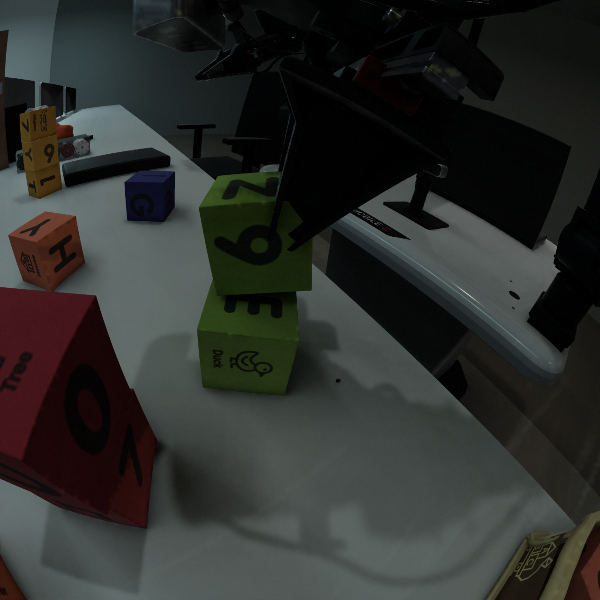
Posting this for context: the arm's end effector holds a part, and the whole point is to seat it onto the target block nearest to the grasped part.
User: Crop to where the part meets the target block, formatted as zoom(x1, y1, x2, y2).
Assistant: zoom(140, 140, 370, 370)
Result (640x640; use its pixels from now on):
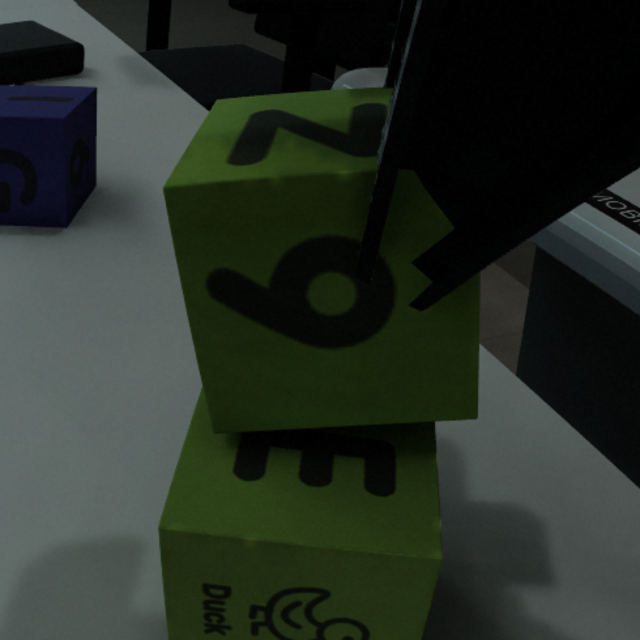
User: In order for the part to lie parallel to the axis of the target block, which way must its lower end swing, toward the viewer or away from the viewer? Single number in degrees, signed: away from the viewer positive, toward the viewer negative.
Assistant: -1.3
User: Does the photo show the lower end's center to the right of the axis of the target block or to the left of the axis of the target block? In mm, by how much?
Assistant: right, 4.7 mm
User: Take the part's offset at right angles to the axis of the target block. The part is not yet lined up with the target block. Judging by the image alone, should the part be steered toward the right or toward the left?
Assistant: Toward the left
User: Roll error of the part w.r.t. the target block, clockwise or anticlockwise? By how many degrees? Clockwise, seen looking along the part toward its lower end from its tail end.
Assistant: anticlockwise, 2.3 degrees
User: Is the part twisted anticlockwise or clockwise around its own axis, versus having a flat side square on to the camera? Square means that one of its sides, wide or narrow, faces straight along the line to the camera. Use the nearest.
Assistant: clockwise
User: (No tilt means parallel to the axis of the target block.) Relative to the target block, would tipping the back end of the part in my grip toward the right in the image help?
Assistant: Yes
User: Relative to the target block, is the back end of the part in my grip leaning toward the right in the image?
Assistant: No
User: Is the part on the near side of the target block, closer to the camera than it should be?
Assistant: No
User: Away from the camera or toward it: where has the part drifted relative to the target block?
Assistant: Away from it
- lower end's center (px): (346, 353)
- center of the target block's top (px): (310, 451)
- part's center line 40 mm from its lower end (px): (331, 172)
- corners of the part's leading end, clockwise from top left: (245, 302), (455, 289), (478, 420), (213, 435)
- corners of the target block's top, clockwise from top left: (208, 364), (435, 393), (443, 560), (154, 525)
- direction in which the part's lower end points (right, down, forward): [0.01, 0.77, 0.64]
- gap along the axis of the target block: 8.7 mm
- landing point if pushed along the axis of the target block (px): (342, 387)
